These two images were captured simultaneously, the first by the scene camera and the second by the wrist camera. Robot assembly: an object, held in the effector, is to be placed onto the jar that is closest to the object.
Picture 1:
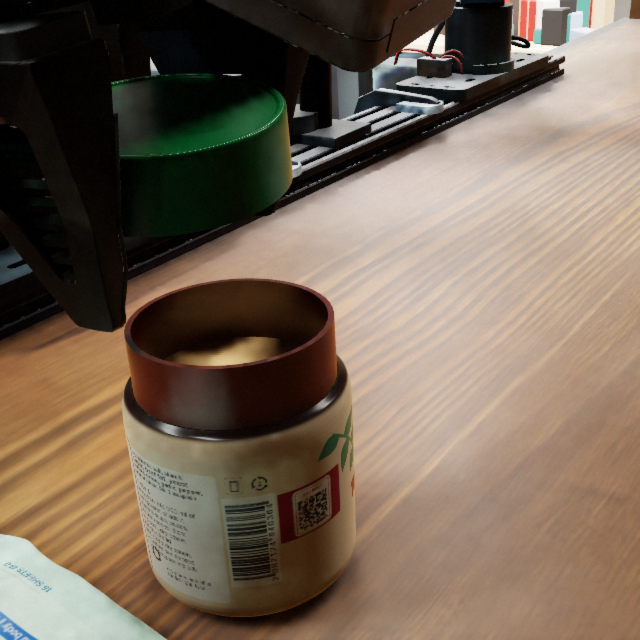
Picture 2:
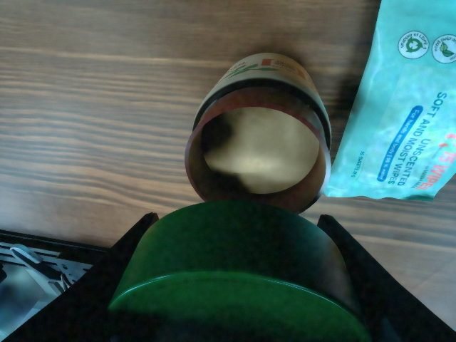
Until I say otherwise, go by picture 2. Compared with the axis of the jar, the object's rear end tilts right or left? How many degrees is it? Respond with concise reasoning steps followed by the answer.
Leading end at [236, 280]
10 mm back along its center line: [234, 312]
If it were straight, that would be at [231, 312]
The difference has a component of 3.1 px right
At about 3.44 px/mm, that's 3.1 / 3.44 = 0.9 mm
Its rear end leans asin(0.9 / 10) = 5° that way, so its leading end points left
Answer: Right, 5°
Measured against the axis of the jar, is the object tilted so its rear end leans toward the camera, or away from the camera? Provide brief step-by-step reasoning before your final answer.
Leading end at [236, 280]
10 mm back along its center line: [234, 312]
If it were straight, that would be at [231, 312]
The difference has a component of 1.2 px toward the camera
At about 1.58 px/mm, that's 1.2 / 1.58 = 0.8 mm
Its rear end leans asin(0.8 / 10) = 5° that way, so its leading end points away from the camera
Answer: Toward
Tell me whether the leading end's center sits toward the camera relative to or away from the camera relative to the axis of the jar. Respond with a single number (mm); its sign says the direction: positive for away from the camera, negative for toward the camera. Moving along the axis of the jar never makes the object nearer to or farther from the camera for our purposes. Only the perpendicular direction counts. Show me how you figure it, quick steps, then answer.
Picture 2: leading end at [236, 280], jar at [253, 172]
Picture 1: leading end at [171, 182], jar at [229, 318]
Let g be the gap along the axis, d the offset away from picture 2's camera, and s the offset to the right in picture 2
s ≈ 0.3 mm
In picture 2 it looks 35.8 mm out along the axis: 0.58 g + 0.81 d = 35.8
In picture 1 it looks 38.9 mm out along the axis: 0.91 g + 0.3 d - 0.29 s = 38.9
Solving: g = 37.0 mm, d = 17.7 mm
Answer: 17.7
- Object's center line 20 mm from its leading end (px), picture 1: [161, 112]
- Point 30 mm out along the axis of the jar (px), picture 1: [220, 217]
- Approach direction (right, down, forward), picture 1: [0.05, 0.90, 0.43]
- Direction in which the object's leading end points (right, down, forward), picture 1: [0.05, 0.85, 0.53]
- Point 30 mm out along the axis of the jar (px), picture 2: [244, 228]
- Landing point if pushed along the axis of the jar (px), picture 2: [249, 203]
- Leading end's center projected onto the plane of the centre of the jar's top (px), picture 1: [186, 304]
